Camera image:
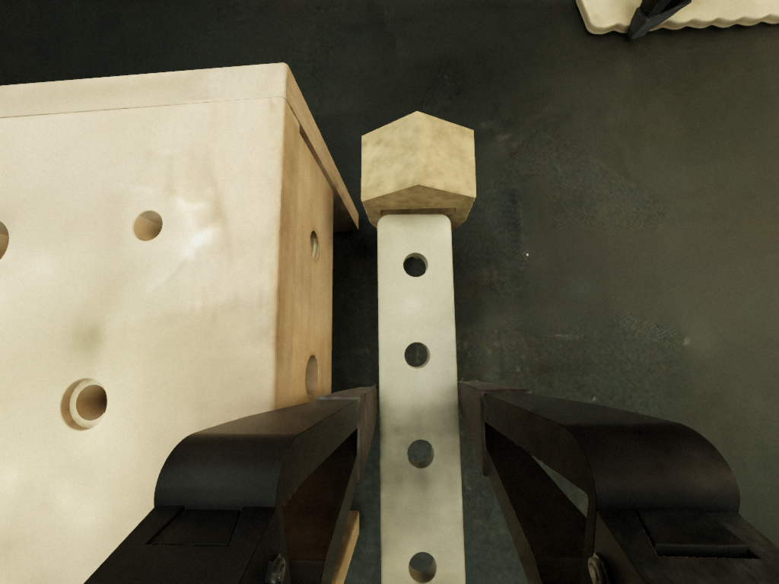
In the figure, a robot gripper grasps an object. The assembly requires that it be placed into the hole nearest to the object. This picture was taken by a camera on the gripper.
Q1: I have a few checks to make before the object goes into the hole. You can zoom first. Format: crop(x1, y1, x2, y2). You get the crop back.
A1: crop(240, 170, 590, 520)
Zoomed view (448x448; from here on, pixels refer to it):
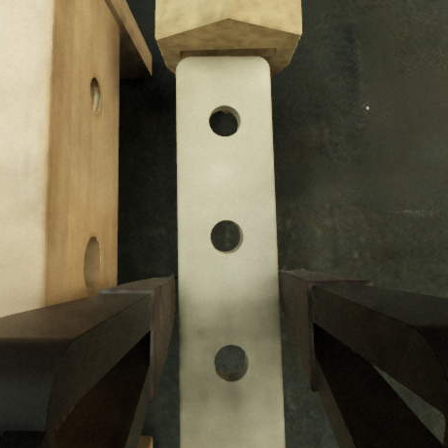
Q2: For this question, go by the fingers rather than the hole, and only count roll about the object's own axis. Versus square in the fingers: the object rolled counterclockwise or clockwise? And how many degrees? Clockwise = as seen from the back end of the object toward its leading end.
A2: Clockwise, 6°
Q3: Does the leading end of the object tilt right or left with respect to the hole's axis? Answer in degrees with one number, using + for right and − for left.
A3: -1
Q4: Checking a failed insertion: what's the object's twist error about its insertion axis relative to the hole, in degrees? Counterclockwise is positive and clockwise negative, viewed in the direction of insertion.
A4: -6°
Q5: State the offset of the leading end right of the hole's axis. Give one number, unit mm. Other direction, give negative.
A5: -1.6
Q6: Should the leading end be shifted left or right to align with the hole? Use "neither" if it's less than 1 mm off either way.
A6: Right
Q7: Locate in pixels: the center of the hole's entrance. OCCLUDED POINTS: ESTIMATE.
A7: (227, 53)
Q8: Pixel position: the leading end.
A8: (222, 58)
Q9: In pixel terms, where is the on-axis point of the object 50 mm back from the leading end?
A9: (226, 212)
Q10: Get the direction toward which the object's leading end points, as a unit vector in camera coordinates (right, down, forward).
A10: [-0.01, -0.99, 0.14]
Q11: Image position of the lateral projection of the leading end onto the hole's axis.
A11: (227, 57)
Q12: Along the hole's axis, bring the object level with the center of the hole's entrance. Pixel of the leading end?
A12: (222, 54)
